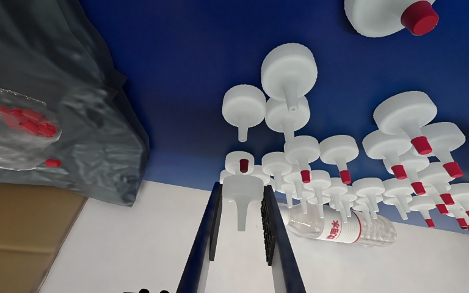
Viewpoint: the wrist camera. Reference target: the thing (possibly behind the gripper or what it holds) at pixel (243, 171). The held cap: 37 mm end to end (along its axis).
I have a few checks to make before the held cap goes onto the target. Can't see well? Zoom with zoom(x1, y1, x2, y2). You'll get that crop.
zoom(210, 130, 310, 230)
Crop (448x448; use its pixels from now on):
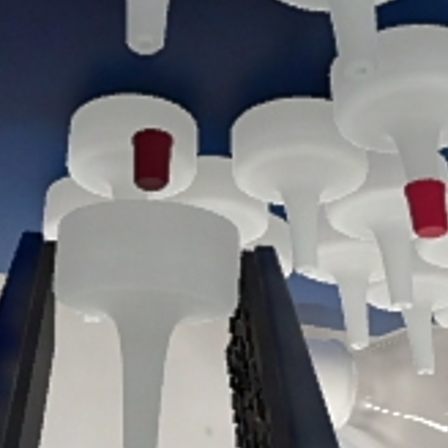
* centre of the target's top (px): [150, 184]
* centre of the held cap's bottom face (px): [148, 231]
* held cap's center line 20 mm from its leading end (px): [144, 343]
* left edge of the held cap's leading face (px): [58, 226]
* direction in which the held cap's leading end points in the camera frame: [0.06, -0.87, 0.48]
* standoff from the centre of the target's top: 9.6 mm
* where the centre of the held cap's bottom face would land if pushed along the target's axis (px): [150, 184]
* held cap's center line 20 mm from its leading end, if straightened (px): [143, 340]
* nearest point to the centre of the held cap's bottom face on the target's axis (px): [149, 231]
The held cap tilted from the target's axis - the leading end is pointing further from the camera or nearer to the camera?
nearer
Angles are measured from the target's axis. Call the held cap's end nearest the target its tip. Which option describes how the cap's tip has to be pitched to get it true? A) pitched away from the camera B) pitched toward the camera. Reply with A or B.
A
